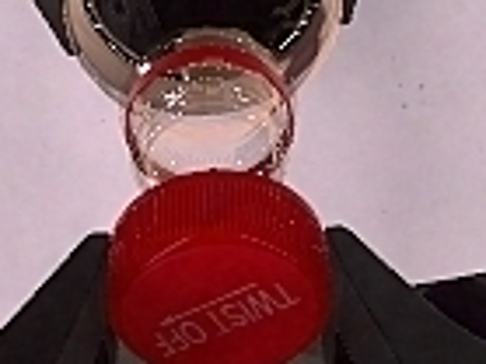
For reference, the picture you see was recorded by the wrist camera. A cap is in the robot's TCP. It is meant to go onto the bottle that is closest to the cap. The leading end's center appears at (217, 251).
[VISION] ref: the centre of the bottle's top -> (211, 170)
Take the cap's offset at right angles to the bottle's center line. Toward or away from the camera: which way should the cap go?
Away from the camera
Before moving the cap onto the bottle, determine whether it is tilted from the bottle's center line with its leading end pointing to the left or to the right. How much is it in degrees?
1° right
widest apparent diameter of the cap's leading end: 214 px
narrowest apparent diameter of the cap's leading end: 157 px
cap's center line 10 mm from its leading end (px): (219, 302)
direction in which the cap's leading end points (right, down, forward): [0.02, -0.43, 0.90]
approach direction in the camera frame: [0.01, -0.43, 0.90]
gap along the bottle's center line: 25 mm
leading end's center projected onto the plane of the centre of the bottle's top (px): (212, 149)
